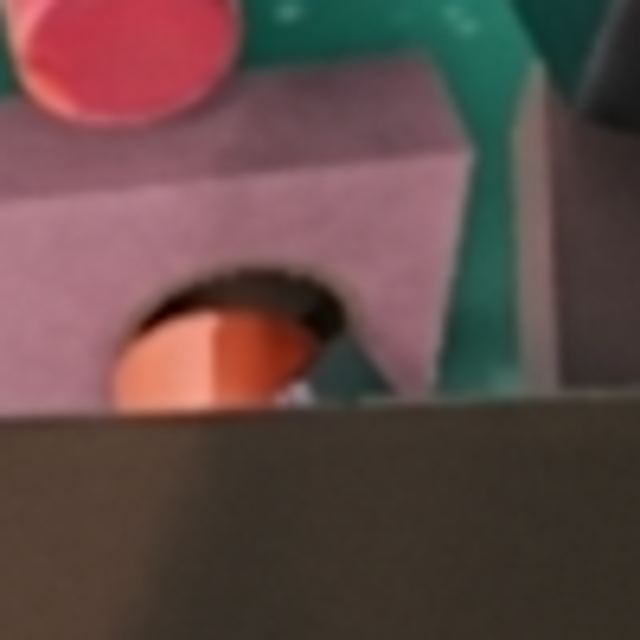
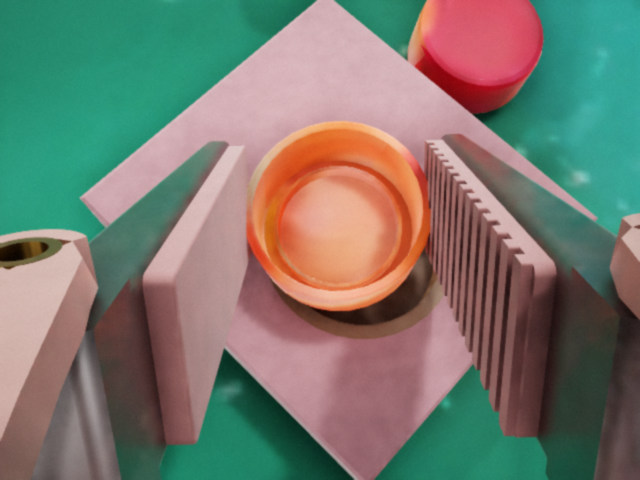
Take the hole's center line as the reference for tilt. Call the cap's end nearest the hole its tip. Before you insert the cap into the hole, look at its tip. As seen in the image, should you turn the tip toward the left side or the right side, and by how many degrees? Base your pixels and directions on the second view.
The left side, 3 degrees
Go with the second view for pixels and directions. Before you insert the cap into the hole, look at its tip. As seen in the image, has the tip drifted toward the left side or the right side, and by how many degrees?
The right side, 3 degrees
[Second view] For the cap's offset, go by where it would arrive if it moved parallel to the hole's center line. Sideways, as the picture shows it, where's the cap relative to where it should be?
Too far left
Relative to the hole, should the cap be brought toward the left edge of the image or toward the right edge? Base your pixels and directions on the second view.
It should be brought toward the right edge.
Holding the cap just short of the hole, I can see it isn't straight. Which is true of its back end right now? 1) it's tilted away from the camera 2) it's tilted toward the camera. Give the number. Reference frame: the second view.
2
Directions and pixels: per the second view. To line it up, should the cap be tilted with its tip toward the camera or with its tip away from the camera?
Tilt it 2° with its tip toward the camera.
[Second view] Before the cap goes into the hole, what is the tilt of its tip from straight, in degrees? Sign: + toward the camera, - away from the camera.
-2°
